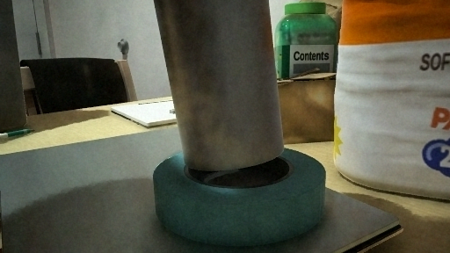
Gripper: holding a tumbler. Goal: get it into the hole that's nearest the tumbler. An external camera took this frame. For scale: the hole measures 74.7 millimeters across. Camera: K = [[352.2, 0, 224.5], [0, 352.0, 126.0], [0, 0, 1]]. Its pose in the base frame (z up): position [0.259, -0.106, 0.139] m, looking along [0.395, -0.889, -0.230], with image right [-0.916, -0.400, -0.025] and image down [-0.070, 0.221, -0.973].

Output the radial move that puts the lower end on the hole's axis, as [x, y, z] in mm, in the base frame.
[-1.4, -4.1, 0.0]
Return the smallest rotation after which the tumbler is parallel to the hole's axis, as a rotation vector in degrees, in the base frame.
[-1, -8, 0]
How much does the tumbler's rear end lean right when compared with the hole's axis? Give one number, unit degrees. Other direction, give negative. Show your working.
Lower end at (234, 156)
50 mm back along its center line: (224, 88)
If it were straight, that would be at (233, 87)
The difference has a component of 8.8 px left
At about 1.43 px/mm, that's 8.8 / 1.43 = 6.2 mm
Its rear end leans asin(6.2 / 50) = 7° that way, so its lower end points right
So: -7
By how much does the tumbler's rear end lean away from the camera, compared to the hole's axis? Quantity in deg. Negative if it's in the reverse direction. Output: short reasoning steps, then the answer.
If it were straight, the tumbler would be seen about 72° from end-on
It's seen about 76° from end-on
Its rear end leans 76 - 72 = 4° farther from the camera, so its lower end points closer to the camera
So: 4
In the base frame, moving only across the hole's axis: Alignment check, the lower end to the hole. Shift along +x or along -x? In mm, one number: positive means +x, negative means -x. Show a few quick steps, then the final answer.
Move right ≈ 2.9 mm, along [-0.93, -0.38, 0.00]
Move farther from the camera ≈ 3.3 mm, along [0.38, -0.93, 0.00]
x: 2.9 × -0.93 + 3.3 × 0.38 = -1.4 mm
So: -1.4
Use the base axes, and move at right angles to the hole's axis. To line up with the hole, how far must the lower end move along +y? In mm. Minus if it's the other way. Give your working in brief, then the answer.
Move right ≈ 2.9 mm, along [-0.93, -0.38, 0.00]
Move farther from the camera ≈ 3.3 mm, along [0.38, -0.93, 0.00]
y: 2.9 × -0.38 + 3.3 × -0.93 = -4.2 mm
So: -4.2
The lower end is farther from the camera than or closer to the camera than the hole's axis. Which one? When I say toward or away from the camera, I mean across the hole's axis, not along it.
Closer
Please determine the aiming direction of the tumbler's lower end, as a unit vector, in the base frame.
[-0.14, 0.02, -0.99]
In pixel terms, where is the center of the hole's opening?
(238, 166)
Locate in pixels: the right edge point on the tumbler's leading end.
(283, 149)
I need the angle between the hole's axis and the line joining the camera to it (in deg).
70 degrees
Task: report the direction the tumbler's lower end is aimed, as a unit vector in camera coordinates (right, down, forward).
[0.15, 0.98, 0.15]
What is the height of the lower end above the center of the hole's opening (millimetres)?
9.1 mm
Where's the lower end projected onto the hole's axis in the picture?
(238, 154)
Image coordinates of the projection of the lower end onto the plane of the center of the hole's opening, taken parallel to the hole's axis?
(234, 168)
